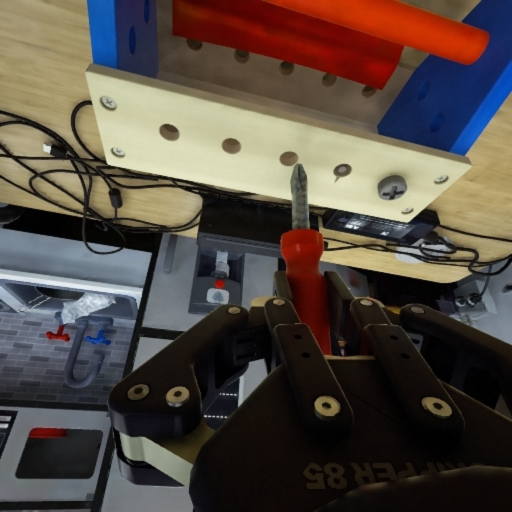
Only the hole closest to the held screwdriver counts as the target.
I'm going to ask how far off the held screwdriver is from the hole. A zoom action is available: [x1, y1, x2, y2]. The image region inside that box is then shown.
[250, 100, 360, 210]
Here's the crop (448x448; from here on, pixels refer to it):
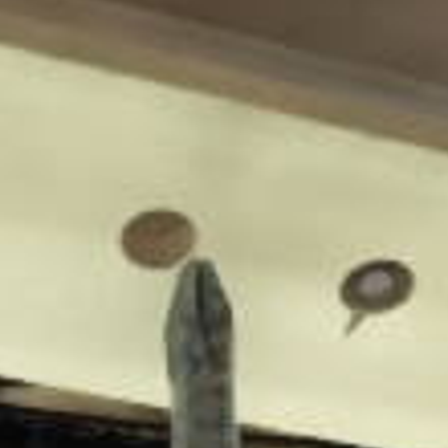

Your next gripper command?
Swing the held screwdriver's tail end 9.3 deg toward the camera, pivoting on its leading end. Move the held screwdriver 6.1 mm left and 5.2 mm away from the camera. Then guide it straight in.
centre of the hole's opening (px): [158, 240]
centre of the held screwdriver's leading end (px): [197, 264]
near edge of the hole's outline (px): [157, 211]
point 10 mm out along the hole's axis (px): [159, 283]
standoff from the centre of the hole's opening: 11.8 mm
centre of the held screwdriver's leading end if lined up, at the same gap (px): [159, 290]
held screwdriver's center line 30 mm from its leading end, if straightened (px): [203, 408]
